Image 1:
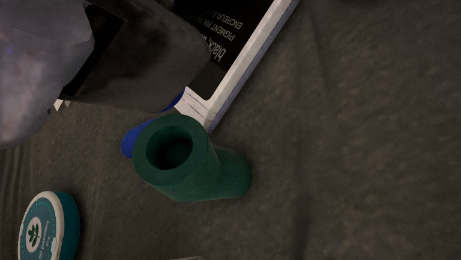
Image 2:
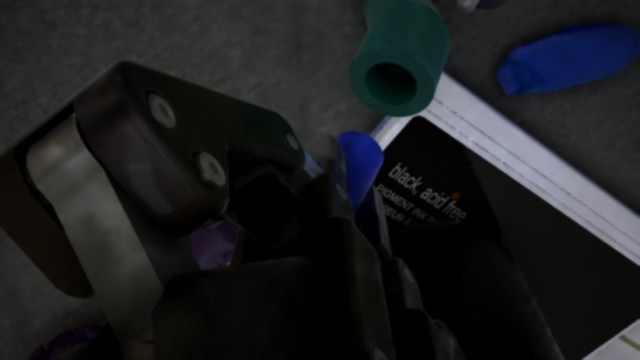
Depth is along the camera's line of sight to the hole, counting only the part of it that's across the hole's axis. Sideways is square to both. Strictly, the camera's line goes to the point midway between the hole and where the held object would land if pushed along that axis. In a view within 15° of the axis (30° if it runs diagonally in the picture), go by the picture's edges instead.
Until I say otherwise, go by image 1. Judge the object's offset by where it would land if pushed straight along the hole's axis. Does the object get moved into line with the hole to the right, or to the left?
left
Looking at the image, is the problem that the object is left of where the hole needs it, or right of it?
It's right of it.
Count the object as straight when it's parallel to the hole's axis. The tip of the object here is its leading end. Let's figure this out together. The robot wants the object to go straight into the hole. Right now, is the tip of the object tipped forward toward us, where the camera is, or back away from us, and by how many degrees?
Back away from us, 6 degrees.
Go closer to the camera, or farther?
Closer.
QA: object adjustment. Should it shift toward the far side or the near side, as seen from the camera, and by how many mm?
Near side, 3.0 mm
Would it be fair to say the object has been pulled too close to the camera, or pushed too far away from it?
pushed
